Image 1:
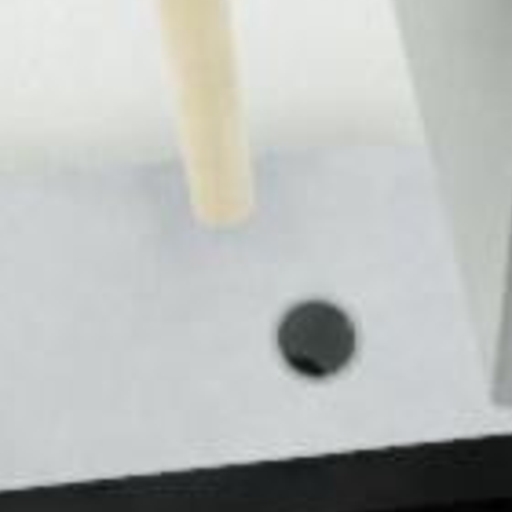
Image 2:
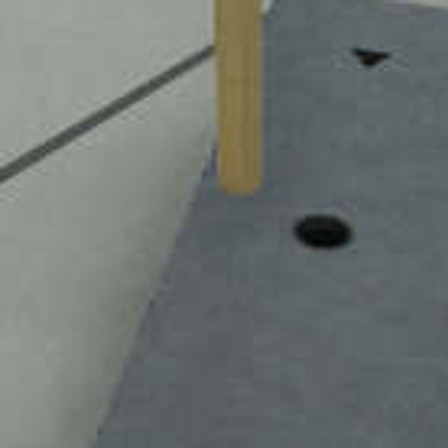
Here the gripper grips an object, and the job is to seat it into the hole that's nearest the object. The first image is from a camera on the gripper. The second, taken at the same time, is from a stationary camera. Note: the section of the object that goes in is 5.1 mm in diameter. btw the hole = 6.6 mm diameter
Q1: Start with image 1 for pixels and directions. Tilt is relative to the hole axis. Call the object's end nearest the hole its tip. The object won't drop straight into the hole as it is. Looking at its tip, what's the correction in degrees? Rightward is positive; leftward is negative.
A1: -8.4°

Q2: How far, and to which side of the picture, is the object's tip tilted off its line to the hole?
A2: 8.4° to the right

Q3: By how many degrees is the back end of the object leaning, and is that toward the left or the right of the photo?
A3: 8.4°, toward the left.

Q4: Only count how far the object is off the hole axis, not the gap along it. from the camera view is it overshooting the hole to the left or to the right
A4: to the left

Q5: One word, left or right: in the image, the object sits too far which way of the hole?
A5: left

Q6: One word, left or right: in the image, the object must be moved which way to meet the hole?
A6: right

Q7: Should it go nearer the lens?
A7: Yes

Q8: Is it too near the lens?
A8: No
